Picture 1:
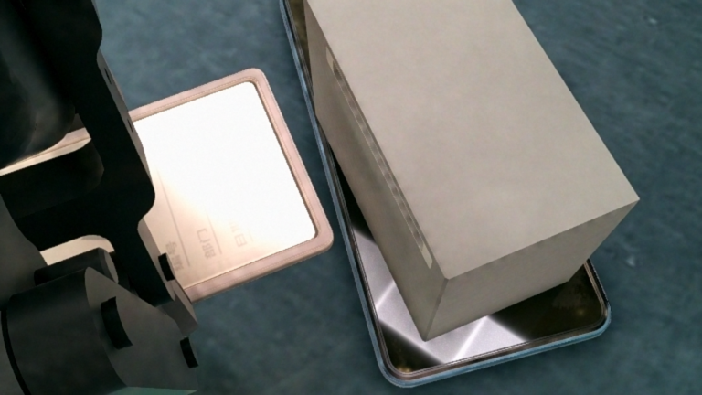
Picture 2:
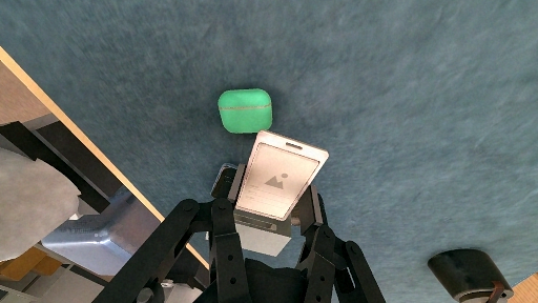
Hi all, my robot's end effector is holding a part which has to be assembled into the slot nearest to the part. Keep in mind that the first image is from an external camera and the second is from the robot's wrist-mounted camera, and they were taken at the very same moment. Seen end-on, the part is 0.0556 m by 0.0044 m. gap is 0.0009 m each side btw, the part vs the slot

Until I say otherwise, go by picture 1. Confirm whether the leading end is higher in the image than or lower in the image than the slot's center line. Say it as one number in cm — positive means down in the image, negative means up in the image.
-0.7

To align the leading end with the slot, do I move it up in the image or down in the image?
Down

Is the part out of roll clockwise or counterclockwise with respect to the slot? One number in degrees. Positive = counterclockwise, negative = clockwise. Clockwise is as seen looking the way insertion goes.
1

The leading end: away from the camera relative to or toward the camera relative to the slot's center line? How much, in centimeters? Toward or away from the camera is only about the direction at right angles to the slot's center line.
Away, 0.3 cm
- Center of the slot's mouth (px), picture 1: (375, 151)
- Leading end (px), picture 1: (297, 151)
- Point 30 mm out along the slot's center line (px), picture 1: (265, 193)
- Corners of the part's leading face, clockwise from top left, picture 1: (261, 66), (335, 237), (336, 244), (263, 75)
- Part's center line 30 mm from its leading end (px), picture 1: (185, 192)
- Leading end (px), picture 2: (259, 213)
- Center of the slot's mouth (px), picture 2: (247, 220)
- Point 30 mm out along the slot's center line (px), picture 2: (254, 204)
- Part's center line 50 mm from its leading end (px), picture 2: (275, 181)
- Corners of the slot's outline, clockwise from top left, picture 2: (223, 211), (272, 224), (272, 229), (221, 216)
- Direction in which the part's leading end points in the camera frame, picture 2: [-0.31, 0.77, 0.56]
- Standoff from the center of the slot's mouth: 1.8 cm
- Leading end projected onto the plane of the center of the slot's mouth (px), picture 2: (254, 222)
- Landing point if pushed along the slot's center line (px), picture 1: (363, 126)

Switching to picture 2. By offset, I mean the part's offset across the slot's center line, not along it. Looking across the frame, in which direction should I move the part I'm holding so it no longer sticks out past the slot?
To the left.

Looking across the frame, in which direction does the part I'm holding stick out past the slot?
To the right.
